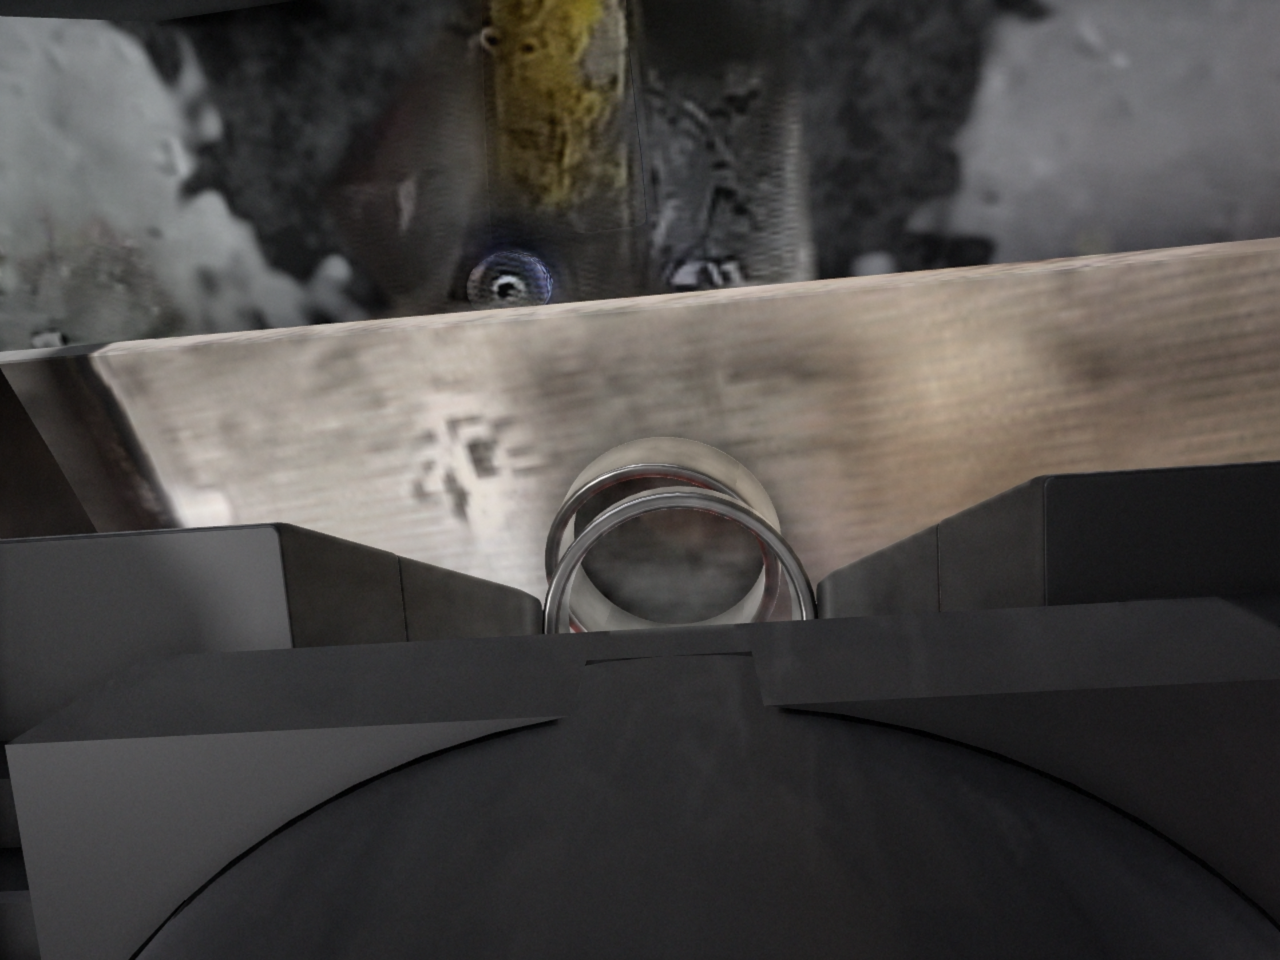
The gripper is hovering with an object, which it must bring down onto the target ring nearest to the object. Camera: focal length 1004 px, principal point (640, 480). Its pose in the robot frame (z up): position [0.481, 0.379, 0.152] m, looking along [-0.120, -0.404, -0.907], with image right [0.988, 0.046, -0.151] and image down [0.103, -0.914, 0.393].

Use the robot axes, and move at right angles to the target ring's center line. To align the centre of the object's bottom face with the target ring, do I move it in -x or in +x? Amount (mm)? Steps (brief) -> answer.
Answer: Move right ≈ -4.5 mm, along [0.99, -0.15, 0.00]
Move away from the camera ≈ 0.8 mm, along [-0.15, -0.99, 0.00]
x: -4.5 × 0.99 + 0.8 × -0.15 = -4.6 mm
Final answer: 4.6 mm -x

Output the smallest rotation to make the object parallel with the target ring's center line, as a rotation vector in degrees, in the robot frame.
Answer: [20, -5, 0]

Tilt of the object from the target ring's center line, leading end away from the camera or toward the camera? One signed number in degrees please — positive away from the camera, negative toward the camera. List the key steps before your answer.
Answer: If it were straight, the object would be seen about 32° from end-on
It's seen about 11° from end-on
Its rear end leans 32 - 11 = 21° toward the camera, so its leading end points away from the camera
Final answer: 21

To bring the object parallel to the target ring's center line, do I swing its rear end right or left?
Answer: left

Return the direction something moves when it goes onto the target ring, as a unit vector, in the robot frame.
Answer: [0.00, 0.00, -1.00]

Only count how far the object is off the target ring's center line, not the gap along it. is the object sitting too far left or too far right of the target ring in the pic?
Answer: too far right

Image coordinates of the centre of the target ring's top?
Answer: (659, 573)

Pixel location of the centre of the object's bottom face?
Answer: (679, 613)

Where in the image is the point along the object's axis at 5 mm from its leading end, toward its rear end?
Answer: (679, 620)

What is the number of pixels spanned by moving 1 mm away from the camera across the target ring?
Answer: 5.5

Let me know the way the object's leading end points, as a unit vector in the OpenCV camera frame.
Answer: [0.04, -0.06, 1.00]

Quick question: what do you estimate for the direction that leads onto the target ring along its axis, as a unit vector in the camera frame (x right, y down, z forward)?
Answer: [0.15, -0.39, 0.91]

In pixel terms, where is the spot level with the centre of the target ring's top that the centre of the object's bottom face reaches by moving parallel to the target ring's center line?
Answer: (688, 576)

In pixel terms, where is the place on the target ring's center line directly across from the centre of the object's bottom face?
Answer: (649, 610)

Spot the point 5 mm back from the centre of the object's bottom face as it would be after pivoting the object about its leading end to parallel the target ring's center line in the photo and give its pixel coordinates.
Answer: (675, 631)
